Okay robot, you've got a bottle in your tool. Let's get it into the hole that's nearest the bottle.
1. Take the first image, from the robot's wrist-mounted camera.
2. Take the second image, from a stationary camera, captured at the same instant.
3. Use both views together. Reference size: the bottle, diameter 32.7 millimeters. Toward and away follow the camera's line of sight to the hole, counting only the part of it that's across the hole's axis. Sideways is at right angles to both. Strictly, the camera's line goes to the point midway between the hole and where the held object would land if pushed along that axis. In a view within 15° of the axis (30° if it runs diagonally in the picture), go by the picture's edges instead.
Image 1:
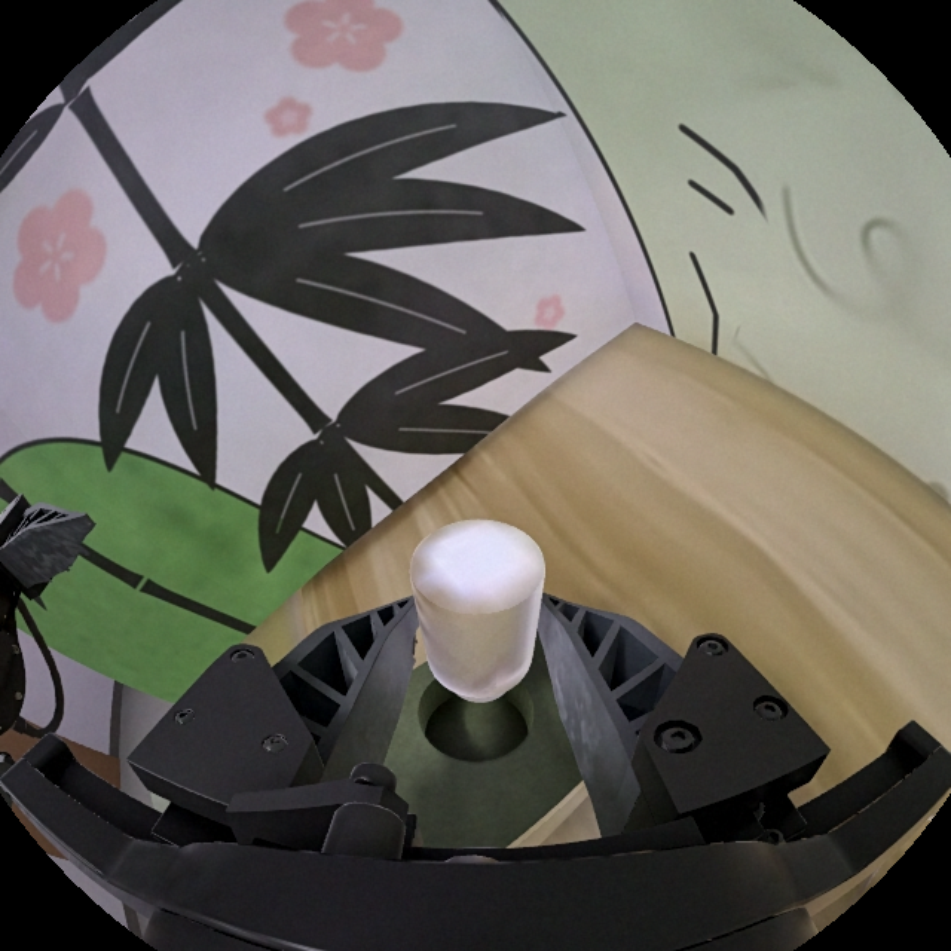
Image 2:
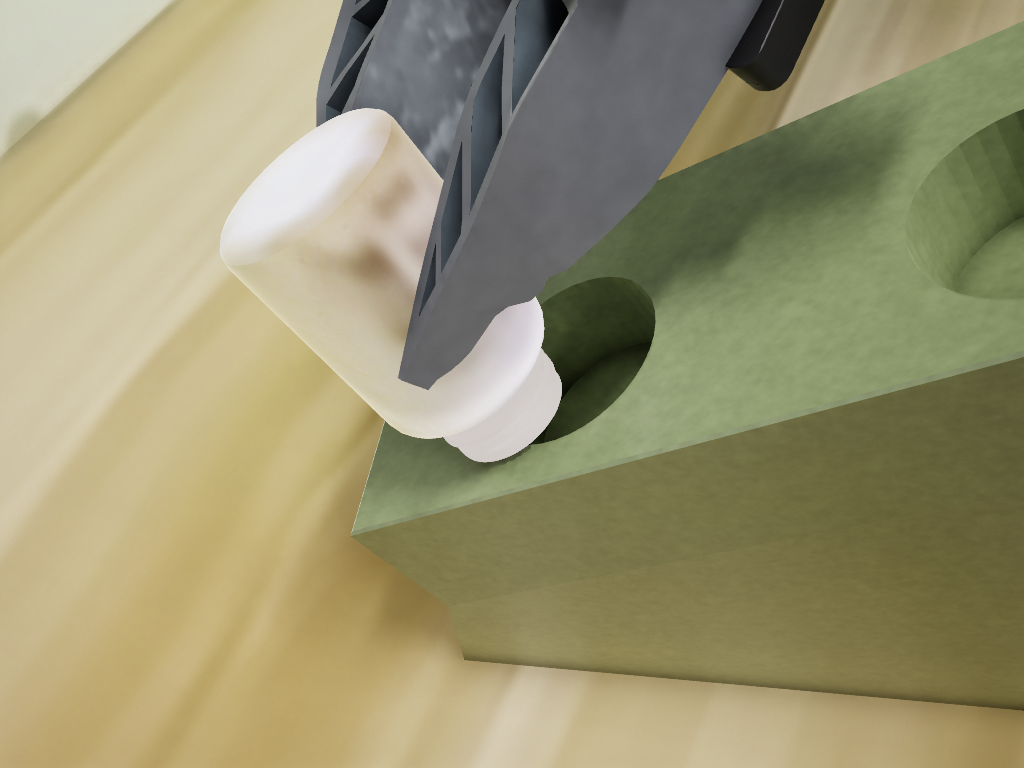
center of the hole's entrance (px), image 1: (475, 710)
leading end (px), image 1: (480, 674)
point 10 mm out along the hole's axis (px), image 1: (475, 695)
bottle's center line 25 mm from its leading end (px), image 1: (479, 633)
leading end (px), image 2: (509, 411)
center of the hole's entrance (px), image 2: (564, 357)
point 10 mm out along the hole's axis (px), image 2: (532, 323)
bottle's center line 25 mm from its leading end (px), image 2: (425, 319)
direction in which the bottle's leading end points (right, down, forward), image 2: [0.54, 0.62, 0.57]
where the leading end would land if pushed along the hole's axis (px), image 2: (511, 414)
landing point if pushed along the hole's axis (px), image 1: (480, 675)
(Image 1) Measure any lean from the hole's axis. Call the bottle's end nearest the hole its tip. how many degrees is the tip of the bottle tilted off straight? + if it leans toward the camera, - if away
-3°
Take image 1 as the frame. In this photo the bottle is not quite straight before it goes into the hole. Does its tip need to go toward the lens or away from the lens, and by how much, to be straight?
Toward the lens, 3°
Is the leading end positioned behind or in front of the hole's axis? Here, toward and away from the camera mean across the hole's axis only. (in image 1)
behind
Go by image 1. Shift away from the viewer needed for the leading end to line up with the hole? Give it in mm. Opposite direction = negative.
-13.7
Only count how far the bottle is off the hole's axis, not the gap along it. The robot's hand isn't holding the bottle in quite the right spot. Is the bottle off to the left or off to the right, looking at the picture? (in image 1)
It's off to the right.
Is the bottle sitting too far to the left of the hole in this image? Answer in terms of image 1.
No
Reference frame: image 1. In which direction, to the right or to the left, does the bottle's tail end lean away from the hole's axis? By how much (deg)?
left, 1°
